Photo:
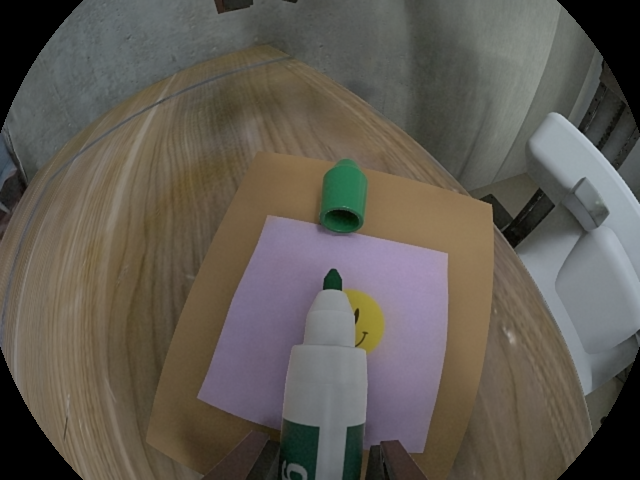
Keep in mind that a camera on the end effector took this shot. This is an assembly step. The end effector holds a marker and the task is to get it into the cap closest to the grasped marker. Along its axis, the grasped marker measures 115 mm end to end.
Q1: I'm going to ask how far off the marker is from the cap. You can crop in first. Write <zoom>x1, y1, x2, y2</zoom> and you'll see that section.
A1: <zoom>150, 90, 500, 440</zoom>
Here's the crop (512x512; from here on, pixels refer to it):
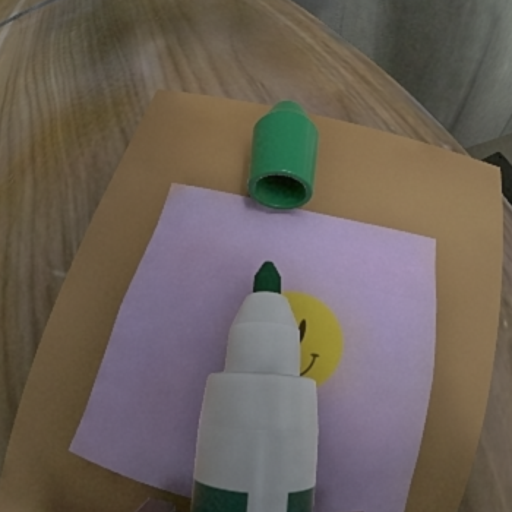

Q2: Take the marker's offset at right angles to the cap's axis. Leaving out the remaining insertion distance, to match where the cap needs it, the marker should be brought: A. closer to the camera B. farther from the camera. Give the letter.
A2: B

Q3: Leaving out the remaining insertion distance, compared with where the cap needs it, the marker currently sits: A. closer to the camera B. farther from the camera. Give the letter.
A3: A

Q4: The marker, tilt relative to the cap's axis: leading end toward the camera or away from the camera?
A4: Away

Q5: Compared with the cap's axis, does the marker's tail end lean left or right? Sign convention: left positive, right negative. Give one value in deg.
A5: -4

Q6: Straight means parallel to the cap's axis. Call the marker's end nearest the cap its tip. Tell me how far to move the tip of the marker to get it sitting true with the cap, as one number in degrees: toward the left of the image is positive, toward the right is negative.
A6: -4°

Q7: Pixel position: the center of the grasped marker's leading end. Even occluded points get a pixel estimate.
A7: (268, 262)

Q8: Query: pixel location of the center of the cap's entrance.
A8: (279, 192)

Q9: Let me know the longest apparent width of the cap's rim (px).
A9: 52 px

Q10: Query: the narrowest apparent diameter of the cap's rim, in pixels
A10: 31 px

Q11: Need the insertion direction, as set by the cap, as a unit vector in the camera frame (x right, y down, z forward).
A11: [0.14, -0.85, 0.51]

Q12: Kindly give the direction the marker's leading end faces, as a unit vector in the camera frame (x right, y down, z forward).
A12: [0.07, -0.83, 0.56]

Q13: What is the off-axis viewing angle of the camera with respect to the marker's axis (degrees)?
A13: 63°

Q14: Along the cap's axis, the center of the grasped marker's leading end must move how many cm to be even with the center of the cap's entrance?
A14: 2.25 cm

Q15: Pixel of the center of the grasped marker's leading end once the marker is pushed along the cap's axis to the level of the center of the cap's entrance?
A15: (279, 167)
